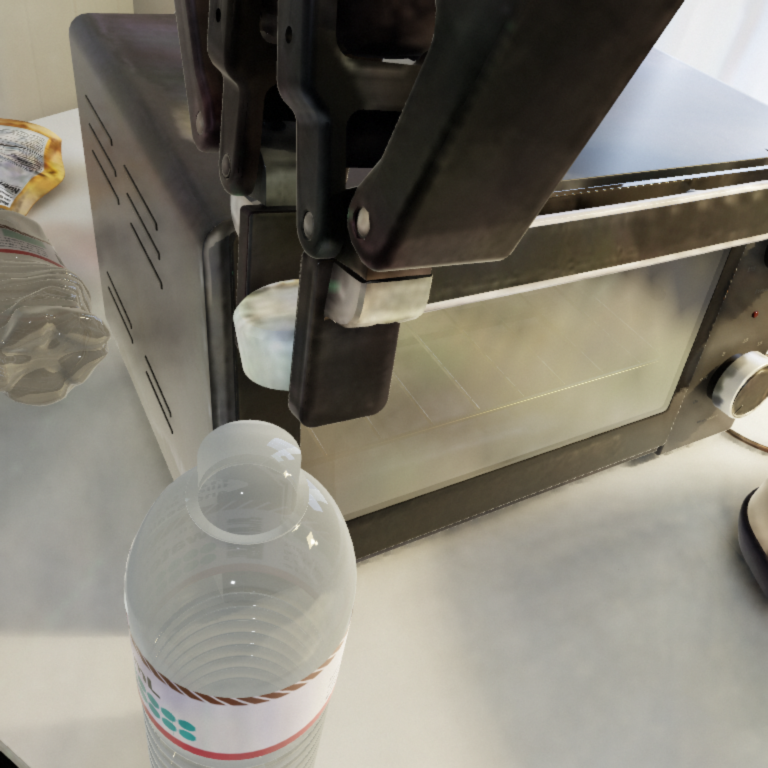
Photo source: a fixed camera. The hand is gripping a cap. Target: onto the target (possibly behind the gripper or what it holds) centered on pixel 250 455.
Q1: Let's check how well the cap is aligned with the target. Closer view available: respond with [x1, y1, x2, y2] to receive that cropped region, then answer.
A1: [100, 280, 390, 570]
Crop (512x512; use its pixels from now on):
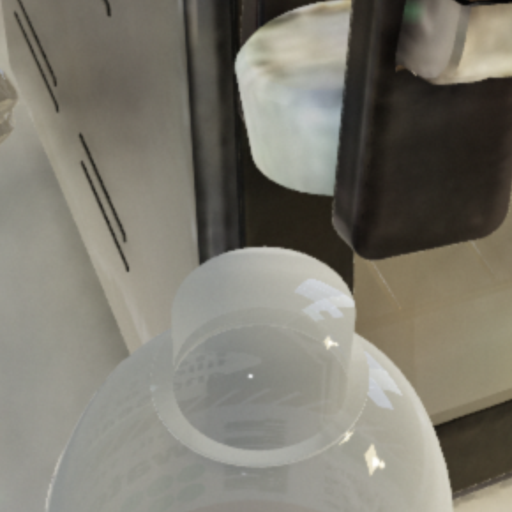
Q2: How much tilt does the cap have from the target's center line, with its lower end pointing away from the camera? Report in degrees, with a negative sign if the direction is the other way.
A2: -8
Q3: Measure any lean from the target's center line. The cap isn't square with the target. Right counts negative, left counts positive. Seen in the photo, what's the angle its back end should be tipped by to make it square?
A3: -11°
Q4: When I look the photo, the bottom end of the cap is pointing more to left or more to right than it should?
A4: right
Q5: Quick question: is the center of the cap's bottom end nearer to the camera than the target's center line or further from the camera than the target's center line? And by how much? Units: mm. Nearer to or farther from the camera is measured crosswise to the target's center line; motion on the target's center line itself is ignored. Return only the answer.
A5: further, 12.8 mm
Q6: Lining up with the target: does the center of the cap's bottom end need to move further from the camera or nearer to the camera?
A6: nearer
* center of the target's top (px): (264, 310)
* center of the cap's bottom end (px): (356, 136)
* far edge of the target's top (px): (271, 246)
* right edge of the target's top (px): (356, 315)
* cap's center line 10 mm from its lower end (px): (346, 69)
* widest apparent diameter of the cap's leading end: 208 px
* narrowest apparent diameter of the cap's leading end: 109 px
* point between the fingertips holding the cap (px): (369, 177)
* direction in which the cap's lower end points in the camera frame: [0.05, 0.82, 0.57]
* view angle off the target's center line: 42°
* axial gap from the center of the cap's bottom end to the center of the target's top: 20.5 mm
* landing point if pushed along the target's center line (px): (344, 247)
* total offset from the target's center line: 16.3 mm
